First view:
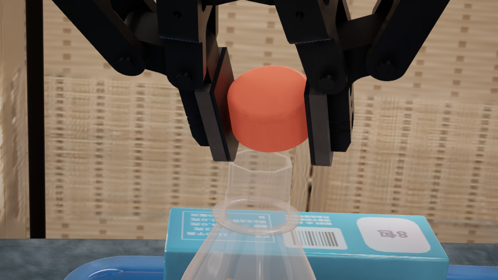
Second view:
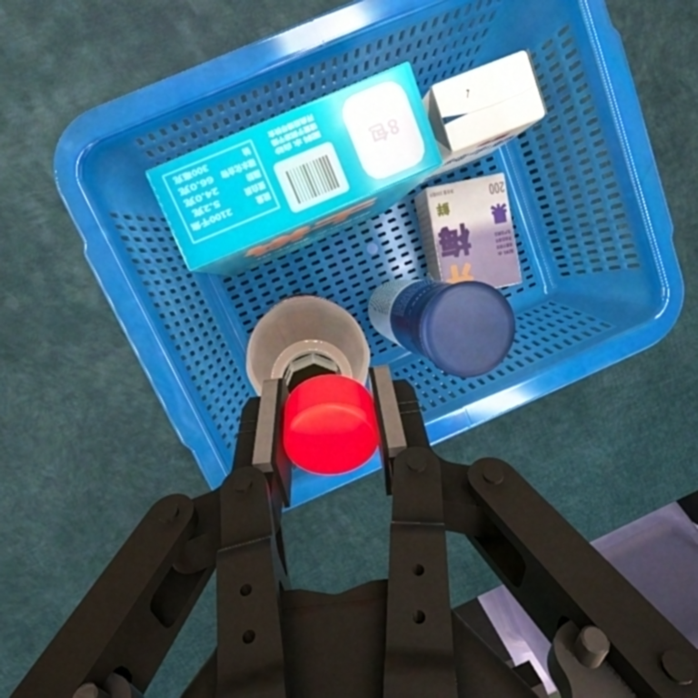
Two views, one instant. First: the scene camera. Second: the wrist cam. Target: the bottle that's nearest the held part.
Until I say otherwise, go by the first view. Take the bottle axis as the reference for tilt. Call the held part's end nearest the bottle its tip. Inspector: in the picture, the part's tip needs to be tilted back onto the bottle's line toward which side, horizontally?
Left
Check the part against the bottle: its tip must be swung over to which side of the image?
Left
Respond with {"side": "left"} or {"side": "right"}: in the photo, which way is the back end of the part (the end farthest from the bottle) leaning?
{"side": "left"}
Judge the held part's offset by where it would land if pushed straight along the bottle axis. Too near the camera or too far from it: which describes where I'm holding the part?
Too near the camera.
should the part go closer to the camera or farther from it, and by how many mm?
farther from the camera, 3.4 mm
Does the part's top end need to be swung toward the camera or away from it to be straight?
The top end needs to be swung away from the camera.
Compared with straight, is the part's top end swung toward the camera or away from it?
The top end is swung toward the camera.
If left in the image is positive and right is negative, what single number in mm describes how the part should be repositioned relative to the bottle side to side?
+3.6 mm
